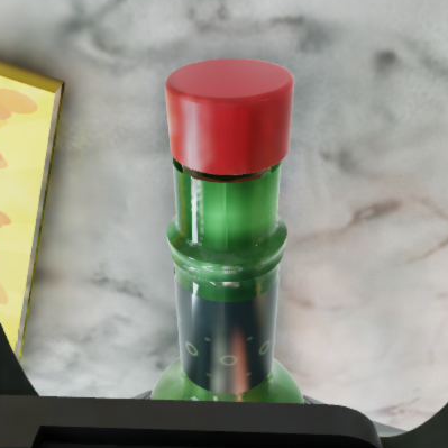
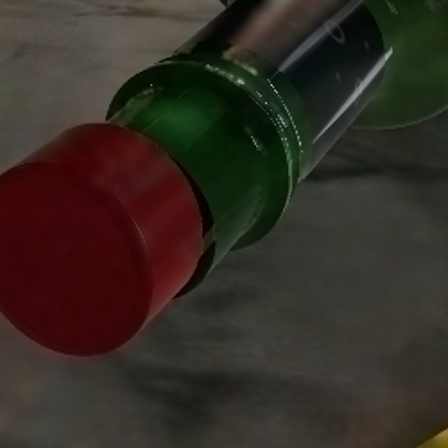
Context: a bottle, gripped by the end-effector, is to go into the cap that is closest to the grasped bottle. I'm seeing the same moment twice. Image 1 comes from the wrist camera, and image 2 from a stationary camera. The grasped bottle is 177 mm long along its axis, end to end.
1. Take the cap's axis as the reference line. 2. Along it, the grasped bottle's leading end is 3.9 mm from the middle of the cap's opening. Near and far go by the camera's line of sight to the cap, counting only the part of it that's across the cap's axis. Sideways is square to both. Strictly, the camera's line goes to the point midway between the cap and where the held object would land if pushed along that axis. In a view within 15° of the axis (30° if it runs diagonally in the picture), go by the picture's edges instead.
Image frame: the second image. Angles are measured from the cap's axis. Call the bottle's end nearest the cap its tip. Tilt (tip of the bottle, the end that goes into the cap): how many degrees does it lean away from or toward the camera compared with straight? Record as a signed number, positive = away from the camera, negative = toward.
4°
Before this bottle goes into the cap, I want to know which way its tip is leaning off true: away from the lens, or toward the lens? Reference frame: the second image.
Away from the lens
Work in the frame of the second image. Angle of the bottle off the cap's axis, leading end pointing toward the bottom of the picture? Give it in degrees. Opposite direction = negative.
2
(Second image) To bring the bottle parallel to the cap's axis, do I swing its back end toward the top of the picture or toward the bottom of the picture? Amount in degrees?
2° down
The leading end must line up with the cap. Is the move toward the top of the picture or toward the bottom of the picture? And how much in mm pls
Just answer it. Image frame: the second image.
2 mm up
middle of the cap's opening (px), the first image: (229, 145)
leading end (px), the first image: (226, 158)
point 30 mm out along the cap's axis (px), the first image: (230, 261)
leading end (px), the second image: (132, 218)
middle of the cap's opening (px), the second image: (114, 214)
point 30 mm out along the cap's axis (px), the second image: (215, 128)
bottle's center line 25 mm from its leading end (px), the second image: (218, 134)
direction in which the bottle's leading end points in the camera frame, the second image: [-0.49, 0.29, -0.82]
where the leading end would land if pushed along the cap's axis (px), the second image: (118, 231)
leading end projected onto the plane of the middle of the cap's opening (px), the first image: (226, 140)
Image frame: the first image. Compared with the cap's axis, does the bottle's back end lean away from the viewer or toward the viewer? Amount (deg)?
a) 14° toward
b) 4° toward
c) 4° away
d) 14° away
b
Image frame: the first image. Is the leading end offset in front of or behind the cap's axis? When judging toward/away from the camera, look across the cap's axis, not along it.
behind
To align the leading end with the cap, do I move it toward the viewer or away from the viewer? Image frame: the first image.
toward
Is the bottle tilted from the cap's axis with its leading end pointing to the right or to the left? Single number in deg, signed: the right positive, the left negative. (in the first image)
1
